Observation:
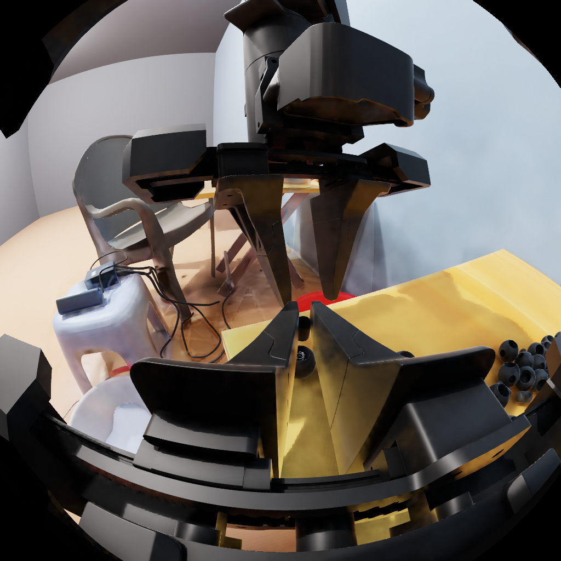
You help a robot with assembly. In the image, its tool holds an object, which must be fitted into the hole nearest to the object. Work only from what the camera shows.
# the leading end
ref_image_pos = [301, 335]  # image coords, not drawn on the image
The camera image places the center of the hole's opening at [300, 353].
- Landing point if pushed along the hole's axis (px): [301, 340]
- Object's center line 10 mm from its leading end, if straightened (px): [303, 321]
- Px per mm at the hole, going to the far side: 1.5
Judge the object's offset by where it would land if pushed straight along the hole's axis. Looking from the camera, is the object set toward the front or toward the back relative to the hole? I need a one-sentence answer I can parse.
It is set toward the back.
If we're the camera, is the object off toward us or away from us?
away from us
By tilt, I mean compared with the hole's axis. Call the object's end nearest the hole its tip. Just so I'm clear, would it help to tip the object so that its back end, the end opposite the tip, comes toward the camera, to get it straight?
No
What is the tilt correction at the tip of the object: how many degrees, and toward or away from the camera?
14° toward the camera
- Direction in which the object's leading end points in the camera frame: [0.01, 0.70, 0.71]
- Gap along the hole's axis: 3 mm
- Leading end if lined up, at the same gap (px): [301, 348]
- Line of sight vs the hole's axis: 41°
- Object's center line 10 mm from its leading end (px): [303, 324]
